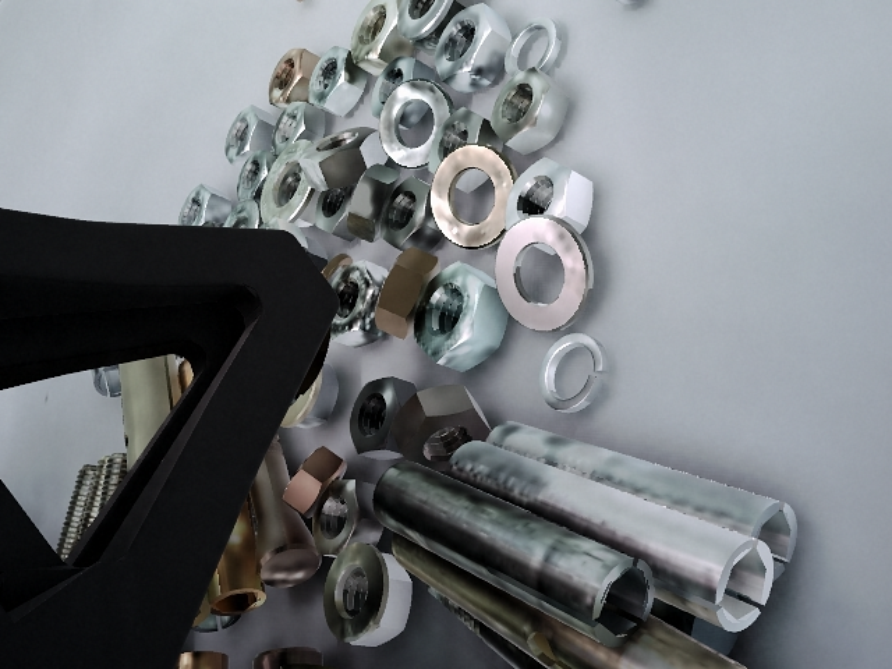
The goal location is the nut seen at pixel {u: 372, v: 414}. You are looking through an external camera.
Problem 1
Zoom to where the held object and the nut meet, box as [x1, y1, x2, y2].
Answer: [180, 240, 430, 490]
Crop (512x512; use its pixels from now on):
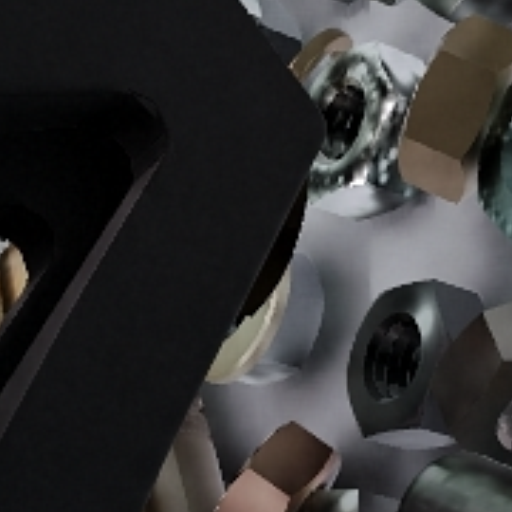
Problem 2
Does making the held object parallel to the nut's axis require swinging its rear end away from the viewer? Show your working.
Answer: Leading end at (263, 217)
10 mm back along its center line: (143, 188)
If it were straight, that would be at (152, 180)
The difference has a component of 6.2 px away from the viewer
At about 6.31 px/mm, that's 6.2 / 6.31 = 1.0 mm
Its rear end leans asin(1.0 / 10) = 6° that way, so its leading end points toward the viewer
Answer: No
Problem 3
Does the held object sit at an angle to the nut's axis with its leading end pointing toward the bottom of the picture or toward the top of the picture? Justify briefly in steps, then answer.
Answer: Leading end at (263, 217)
10 mm back along its center line: (143, 188)
If it were straight, that would be at (152, 180)
The difference has a component of 9.6 px toward the bottom of the picture
At about 13.48 px/mm, that's 9.6 / 13.48 = 0.7 mm
Its rear end leans asin(0.7 / 10) = 4° that way, so its leading end points toward the top of the picture
Answer: Up
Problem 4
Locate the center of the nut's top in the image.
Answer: (392, 357)
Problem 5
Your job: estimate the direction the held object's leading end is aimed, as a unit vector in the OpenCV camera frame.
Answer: [0.81, 0.22, 0.54]
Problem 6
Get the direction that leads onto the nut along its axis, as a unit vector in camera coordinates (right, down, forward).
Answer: [0.73, 0.28, 0.62]
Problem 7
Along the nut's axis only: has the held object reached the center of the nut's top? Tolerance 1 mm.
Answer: No
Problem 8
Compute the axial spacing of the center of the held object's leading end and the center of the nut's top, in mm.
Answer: 15.9 mm
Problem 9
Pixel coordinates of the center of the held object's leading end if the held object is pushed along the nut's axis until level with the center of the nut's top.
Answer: (421, 269)
